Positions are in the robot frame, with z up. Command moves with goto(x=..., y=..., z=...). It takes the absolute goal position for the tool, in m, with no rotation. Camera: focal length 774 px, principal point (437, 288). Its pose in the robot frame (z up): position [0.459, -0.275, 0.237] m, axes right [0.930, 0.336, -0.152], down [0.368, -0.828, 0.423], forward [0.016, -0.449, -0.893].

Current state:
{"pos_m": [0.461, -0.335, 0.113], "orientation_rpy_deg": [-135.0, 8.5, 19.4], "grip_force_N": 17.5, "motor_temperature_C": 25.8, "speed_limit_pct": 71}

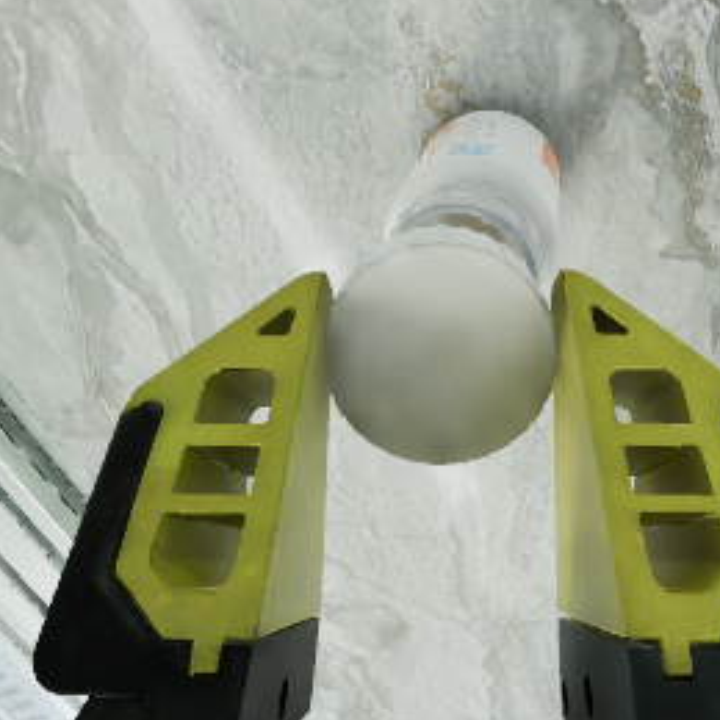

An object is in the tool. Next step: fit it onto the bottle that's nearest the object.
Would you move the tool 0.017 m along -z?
goto(x=0.461, y=-0.335, z=0.096)

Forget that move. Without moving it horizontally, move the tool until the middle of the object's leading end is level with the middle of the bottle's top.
goto(x=0.461, y=-0.335, z=0.084)

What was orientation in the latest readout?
[-135.0, 8.5, 19.4]
